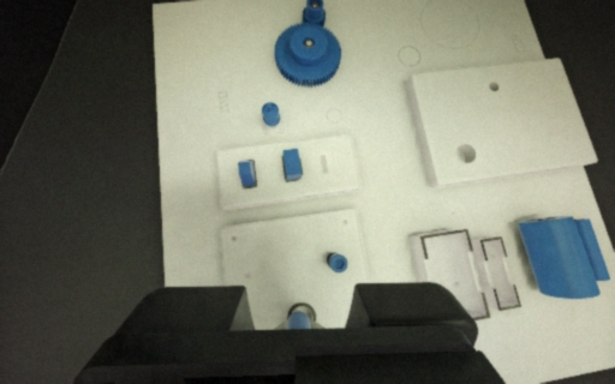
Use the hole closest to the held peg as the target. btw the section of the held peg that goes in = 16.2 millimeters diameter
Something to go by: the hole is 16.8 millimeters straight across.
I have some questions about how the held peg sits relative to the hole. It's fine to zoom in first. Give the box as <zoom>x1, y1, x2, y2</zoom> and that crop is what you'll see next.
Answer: <zoom>220, 254, 350, 384</zoom>
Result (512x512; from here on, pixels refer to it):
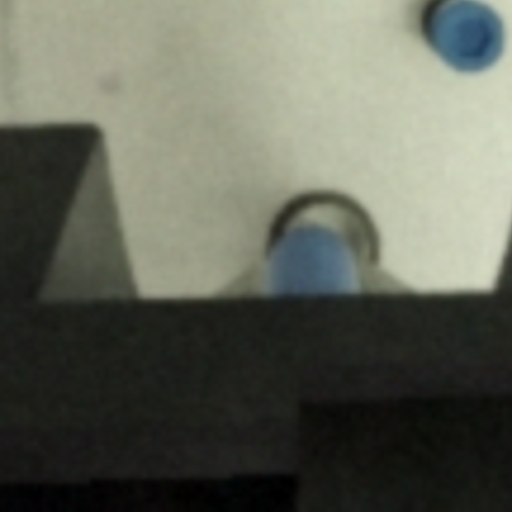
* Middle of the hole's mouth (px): (323, 251)
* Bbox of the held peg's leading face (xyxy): [265, 223, 355, 320]
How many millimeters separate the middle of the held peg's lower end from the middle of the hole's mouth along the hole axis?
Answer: Hard to tell from this far: roughly 0 to 20 mm. A closer look would settle it.
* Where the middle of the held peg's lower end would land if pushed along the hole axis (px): (310, 250)
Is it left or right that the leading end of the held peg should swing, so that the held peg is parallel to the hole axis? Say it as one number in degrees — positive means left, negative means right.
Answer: 1
